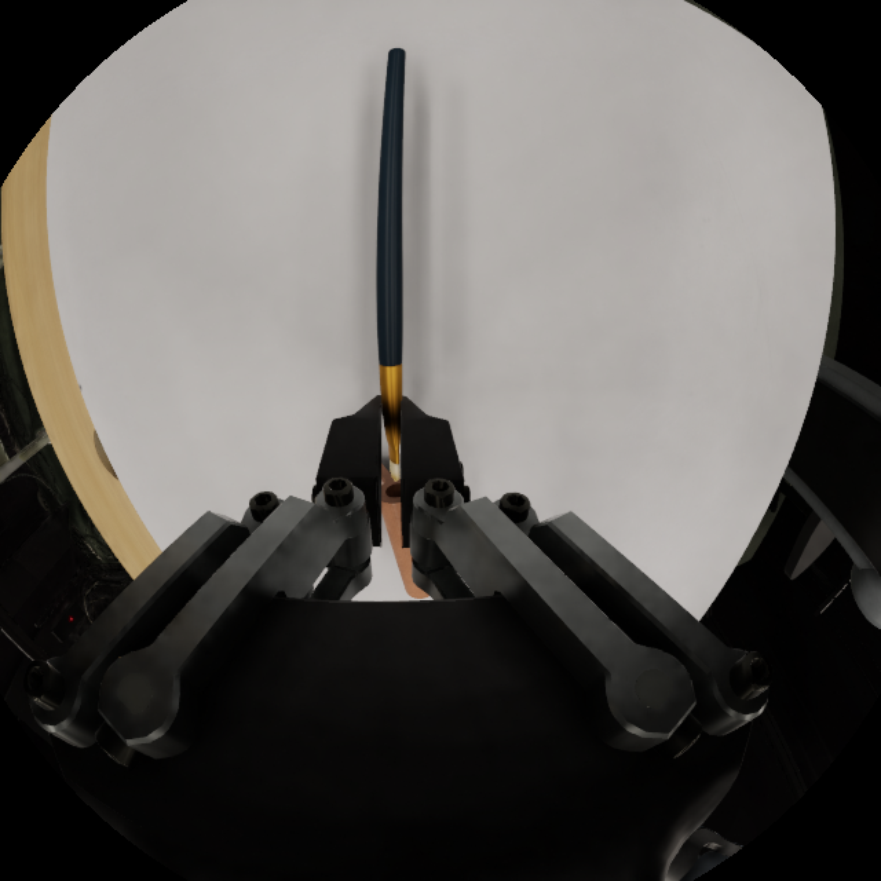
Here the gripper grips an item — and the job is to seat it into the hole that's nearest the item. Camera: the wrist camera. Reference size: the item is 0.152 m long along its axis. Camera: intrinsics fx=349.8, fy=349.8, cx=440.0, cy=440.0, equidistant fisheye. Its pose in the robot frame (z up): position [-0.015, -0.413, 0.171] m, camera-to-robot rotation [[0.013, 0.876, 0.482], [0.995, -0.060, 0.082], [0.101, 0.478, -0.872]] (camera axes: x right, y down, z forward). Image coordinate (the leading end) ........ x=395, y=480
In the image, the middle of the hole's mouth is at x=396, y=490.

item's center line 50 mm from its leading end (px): x=390, y=345
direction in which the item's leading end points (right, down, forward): [-0.02, 0.89, 0.46]
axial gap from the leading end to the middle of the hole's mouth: 3.0 mm
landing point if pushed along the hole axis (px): x=396, y=487
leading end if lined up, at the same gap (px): x=395, y=483

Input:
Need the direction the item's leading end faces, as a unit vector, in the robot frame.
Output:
[1.00, -0.04, 0.02]

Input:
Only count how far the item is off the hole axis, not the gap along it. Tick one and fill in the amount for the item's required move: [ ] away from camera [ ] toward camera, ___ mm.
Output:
Toward camera, 1.8 mm

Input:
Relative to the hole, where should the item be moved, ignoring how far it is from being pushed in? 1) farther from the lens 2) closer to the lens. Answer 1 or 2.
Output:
2

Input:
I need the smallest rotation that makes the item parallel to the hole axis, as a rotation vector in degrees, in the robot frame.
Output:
[0, 1, 8]

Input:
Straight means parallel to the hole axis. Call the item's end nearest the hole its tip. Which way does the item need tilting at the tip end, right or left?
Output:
Right

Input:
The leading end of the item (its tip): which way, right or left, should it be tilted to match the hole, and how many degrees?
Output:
Right, 8°
